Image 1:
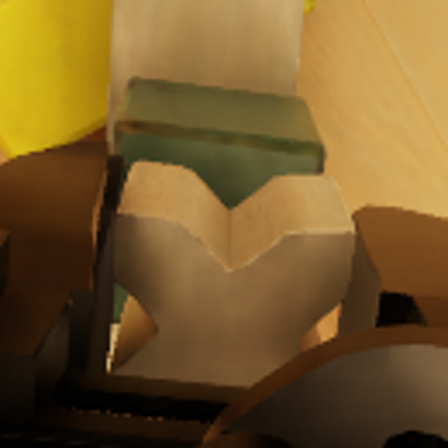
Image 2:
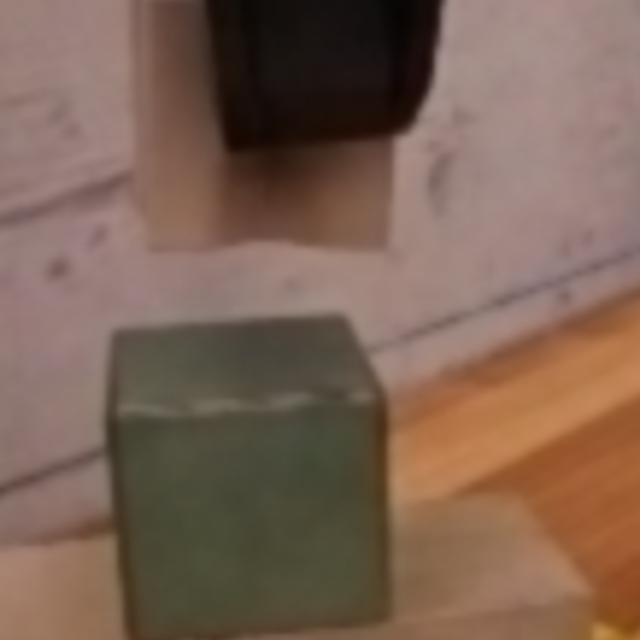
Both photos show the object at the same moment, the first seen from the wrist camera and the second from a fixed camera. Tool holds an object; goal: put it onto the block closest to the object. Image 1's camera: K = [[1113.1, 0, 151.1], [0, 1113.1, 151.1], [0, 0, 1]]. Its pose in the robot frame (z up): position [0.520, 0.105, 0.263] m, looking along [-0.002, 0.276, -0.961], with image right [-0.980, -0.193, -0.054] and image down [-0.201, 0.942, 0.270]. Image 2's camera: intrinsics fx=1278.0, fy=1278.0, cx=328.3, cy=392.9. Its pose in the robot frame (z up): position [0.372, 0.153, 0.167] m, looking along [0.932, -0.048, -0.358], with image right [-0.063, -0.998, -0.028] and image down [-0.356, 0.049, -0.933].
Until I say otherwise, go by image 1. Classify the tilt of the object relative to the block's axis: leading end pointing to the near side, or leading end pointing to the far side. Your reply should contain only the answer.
far side
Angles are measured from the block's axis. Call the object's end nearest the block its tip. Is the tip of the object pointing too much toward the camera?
No
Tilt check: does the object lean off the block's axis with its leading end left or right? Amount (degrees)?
0 deg
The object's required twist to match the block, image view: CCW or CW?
CW
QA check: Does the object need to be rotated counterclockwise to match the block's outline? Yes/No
No
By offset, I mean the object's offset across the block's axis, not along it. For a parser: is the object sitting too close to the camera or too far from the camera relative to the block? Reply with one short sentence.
It is too close to the camera.
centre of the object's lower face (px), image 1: (224,264)
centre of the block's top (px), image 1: (206,238)
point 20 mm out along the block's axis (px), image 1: (205,296)
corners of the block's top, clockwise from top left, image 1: (113,119), (329,146), (295,351), (90,324)
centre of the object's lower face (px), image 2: (254,225)
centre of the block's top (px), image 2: (237,354)
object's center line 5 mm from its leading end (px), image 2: (255,179)
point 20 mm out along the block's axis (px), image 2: (227,180)
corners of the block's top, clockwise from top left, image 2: (107,325), (348,308), (390,389), (101,411)
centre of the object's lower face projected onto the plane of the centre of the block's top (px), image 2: (261,358)
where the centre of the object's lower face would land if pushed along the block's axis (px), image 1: (223,222)
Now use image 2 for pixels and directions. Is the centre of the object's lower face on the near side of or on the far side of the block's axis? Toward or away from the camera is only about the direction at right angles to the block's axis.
near side
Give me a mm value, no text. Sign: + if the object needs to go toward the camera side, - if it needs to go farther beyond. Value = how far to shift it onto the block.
-2
